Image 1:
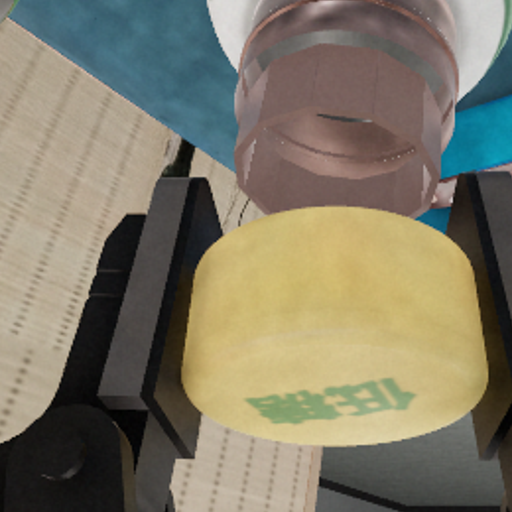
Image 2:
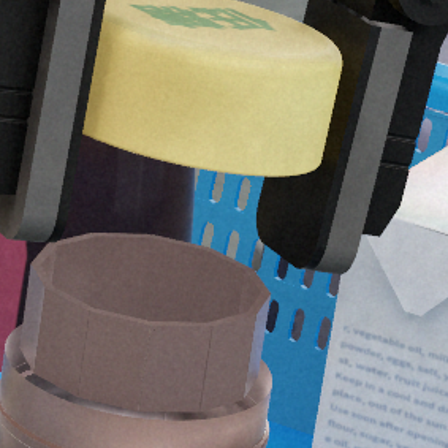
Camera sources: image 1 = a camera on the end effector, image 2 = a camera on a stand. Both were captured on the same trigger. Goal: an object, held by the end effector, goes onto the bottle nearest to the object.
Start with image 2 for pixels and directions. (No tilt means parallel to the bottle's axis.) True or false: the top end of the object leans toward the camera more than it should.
False
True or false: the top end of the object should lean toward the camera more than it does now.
True
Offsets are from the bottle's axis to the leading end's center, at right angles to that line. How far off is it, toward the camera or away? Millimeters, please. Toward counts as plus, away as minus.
-3 mm
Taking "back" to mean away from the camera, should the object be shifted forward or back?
forward
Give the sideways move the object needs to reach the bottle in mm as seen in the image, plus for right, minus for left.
-1 mm
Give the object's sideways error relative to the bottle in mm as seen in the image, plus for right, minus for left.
+1 mm
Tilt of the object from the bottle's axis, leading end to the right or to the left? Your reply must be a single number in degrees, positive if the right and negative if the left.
-4.3
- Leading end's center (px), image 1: (333, 293)
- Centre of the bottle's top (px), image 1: (334, 182)
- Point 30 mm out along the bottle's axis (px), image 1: (312, 347)
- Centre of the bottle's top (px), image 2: (150, 278)
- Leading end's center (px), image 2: (181, 132)
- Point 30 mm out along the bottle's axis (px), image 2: (179, 83)
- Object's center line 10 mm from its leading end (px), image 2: (197, 65)
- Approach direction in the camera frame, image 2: [-0.13, 0.93, 0.33]
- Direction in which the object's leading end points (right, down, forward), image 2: [-0.21, 0.95, 0.22]
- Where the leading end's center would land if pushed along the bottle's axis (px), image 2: (161, 273)
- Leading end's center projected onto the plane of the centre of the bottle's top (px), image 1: (347, 176)
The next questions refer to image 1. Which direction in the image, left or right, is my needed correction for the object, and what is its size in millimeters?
Left, 2 mm
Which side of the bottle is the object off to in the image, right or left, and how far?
Right, 2 mm
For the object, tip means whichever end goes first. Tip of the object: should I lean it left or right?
Right.
